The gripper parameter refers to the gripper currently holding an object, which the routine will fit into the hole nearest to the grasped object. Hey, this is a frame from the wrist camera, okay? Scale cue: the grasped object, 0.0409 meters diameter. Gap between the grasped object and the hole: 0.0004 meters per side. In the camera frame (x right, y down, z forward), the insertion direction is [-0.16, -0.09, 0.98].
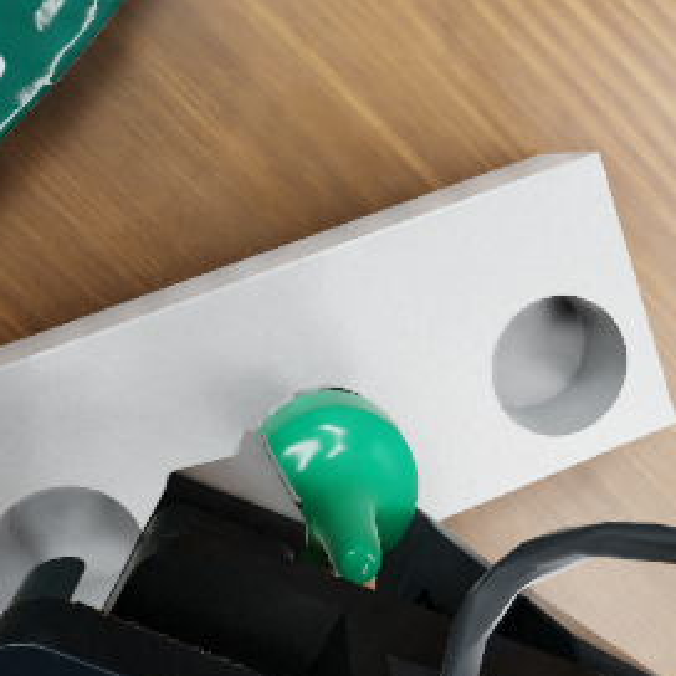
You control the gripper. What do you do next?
Shift the object 6.1 mm away from the viewer. Then slide it straight in.
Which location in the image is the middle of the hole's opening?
(323, 460)
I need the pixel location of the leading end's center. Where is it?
(327, 471)
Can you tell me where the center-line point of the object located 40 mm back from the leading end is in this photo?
(352, 547)
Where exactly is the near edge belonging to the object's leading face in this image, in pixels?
(304, 394)
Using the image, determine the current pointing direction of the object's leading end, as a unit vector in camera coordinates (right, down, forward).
[-0.16, -0.06, 0.98]
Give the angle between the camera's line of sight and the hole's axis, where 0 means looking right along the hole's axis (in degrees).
22°
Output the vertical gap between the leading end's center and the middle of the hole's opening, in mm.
22.6 mm
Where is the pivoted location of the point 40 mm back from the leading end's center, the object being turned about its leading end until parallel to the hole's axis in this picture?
(351, 552)
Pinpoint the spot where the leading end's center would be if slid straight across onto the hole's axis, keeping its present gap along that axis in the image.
(333, 494)
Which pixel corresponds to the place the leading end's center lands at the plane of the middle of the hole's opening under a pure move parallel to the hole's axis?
(318, 439)
